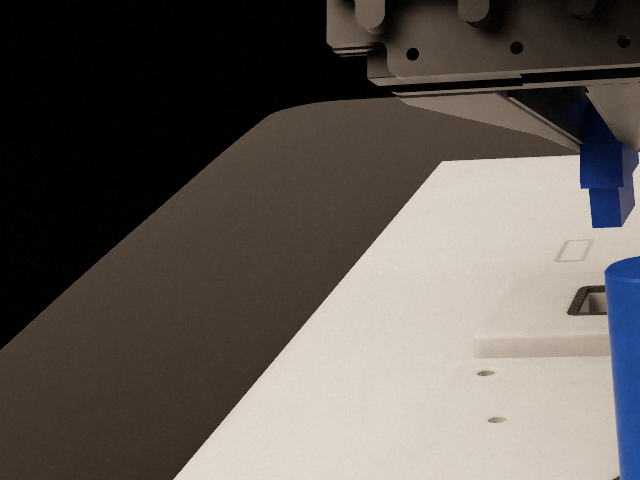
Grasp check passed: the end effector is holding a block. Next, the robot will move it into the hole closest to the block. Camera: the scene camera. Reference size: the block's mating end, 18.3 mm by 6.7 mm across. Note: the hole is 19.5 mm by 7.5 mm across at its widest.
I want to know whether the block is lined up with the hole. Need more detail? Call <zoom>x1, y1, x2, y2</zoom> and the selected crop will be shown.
<zoom>320, 30, 640, 350</zoom>
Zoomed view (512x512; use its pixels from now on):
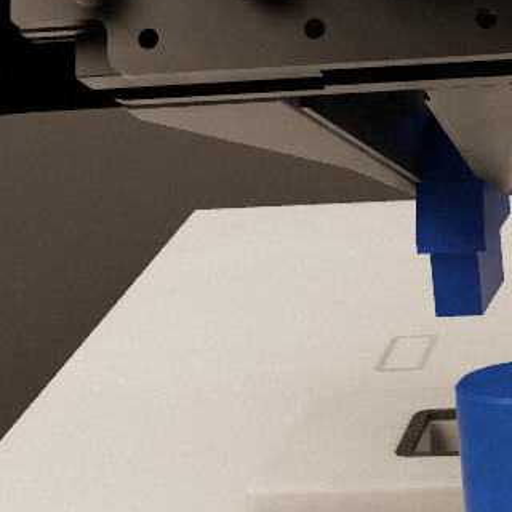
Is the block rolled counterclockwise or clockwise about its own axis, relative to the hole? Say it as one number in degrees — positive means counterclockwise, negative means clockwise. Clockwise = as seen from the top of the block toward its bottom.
-3
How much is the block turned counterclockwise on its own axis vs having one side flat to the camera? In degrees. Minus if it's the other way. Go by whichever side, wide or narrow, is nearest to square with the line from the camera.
-11
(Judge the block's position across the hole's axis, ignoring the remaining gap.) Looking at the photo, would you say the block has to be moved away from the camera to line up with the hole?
Yes
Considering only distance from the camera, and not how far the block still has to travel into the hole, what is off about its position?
It is too close to the camera
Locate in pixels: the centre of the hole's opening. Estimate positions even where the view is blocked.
x=444, y=431
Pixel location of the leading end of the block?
x=470, y=298
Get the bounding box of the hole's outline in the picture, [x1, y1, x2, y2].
[409, 411, 478, 452]
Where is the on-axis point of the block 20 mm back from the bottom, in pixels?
x=458, y=161
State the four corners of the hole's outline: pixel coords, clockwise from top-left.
x=428, y=413, x=478, y=411, x=461, y=450, x=409, y=452
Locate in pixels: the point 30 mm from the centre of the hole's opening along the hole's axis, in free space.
x=429, y=232
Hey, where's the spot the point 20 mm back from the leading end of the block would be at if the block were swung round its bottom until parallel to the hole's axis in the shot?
x=460, y=160
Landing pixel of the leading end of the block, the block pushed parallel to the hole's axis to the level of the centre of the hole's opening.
x=481, y=445
